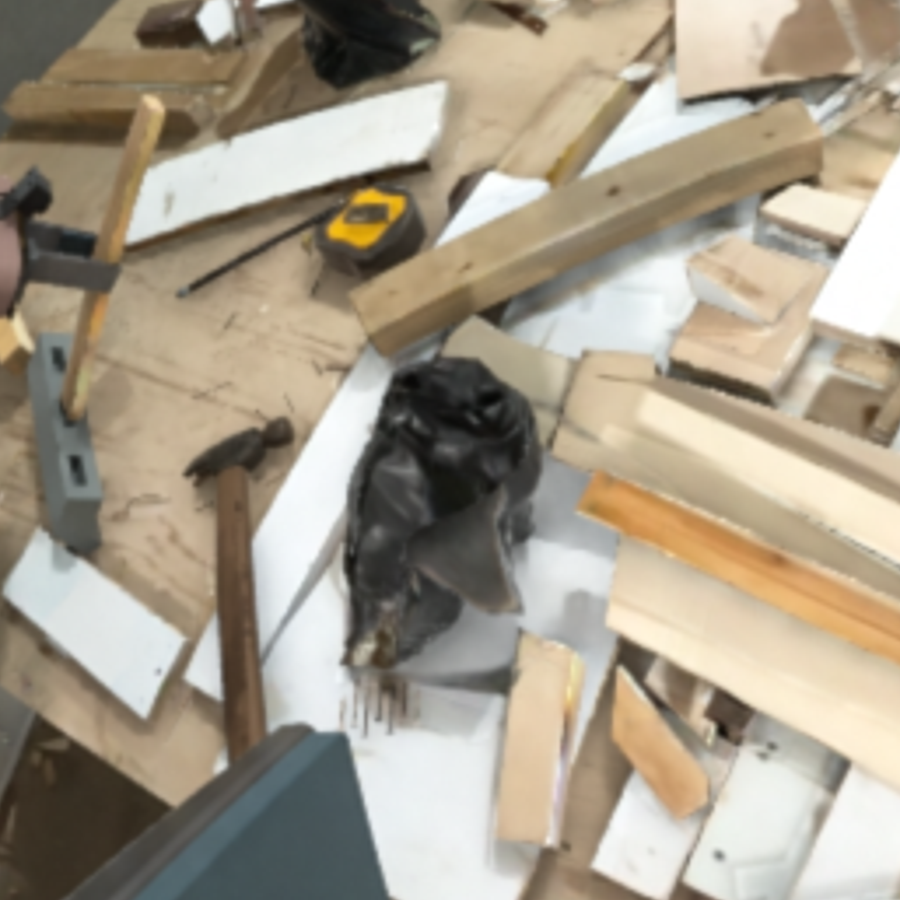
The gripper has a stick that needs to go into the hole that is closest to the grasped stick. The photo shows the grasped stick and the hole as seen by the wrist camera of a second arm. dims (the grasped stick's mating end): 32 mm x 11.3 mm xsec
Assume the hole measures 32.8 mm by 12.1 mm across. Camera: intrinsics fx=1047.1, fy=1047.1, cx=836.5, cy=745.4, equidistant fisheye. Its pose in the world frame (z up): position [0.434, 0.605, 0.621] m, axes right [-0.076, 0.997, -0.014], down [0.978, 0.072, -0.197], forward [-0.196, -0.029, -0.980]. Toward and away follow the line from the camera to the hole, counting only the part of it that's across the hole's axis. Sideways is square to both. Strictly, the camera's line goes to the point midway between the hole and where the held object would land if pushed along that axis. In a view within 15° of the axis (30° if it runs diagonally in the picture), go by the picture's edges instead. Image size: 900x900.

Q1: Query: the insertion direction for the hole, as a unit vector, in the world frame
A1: [0.46, -0.68, -0.57]
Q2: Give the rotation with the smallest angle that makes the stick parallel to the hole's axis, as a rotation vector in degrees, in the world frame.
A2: [-7, -1, -4]
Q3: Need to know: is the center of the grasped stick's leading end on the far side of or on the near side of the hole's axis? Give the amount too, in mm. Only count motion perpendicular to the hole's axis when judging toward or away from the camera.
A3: Unclear from this view: probably between 12.0 mm to the near side and 6.0 mm to the far side. A closer look or another angle would help.
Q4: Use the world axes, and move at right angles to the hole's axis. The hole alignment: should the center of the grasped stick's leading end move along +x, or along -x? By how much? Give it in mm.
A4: Unclear from this view: somewhere between 6.0 mm -x and 14.0 mm +x. A closer look or another angle would help.
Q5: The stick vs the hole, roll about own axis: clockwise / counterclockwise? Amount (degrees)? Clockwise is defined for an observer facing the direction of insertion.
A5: Unclear from this view: somewhere between 12 degrees clockwise and 18 degrees counterclockwise. A closer look or another angle would help.
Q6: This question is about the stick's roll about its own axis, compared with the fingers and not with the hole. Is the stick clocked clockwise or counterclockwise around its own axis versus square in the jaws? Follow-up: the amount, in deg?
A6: Hard to tell from this view: somewhere between 1 degree clockwise and 30 degrees counterclockwise. A closer look or another angle would help.
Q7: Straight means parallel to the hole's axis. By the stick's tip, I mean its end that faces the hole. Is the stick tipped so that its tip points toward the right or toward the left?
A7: Its tip points toward the right.
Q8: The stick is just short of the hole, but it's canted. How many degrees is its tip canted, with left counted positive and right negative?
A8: -8°
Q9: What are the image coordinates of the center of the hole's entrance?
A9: [67, 412]
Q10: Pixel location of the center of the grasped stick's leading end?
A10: [70, 408]
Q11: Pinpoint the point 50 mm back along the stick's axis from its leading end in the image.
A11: [81, 357]
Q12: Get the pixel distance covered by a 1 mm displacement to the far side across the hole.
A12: 0.8
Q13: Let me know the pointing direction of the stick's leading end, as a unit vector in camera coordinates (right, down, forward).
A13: [-0.59, 0.58, 0.57]
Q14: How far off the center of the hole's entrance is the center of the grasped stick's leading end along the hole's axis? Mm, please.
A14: Hard to tell from this far: roughly 0 to 47 mm. A closer look would help.
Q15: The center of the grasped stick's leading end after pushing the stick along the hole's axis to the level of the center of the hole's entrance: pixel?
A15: [69, 413]
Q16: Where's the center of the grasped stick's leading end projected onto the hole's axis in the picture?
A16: [69, 407]
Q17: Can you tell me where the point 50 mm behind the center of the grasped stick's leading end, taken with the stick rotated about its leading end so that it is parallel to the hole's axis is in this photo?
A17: [89, 361]
